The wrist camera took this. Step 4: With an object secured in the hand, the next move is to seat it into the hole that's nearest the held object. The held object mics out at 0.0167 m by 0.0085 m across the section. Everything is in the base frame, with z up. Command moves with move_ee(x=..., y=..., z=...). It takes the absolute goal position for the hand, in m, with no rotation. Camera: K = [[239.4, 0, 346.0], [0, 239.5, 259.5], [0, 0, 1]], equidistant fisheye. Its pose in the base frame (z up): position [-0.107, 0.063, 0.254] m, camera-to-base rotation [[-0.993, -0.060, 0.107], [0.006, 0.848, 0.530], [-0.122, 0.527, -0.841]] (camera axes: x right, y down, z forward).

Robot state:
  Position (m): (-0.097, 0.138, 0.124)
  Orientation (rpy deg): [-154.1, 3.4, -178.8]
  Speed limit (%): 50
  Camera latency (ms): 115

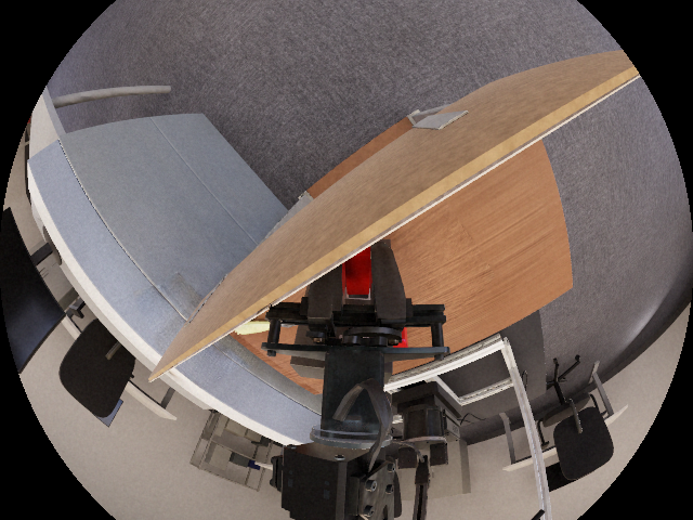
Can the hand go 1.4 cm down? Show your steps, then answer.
Now at (-0.097, 0.138, 0.124)
Move by (0.000, 0.000, -0.014)
x: -0.097 + 0.000 = -0.097
y: 0.138 + 0.000 = 0.138
z: 0.124 - 0.014 = 0.110
Answer: move_ee(x=-0.097, y=0.138, z=0.110)
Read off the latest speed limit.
50%
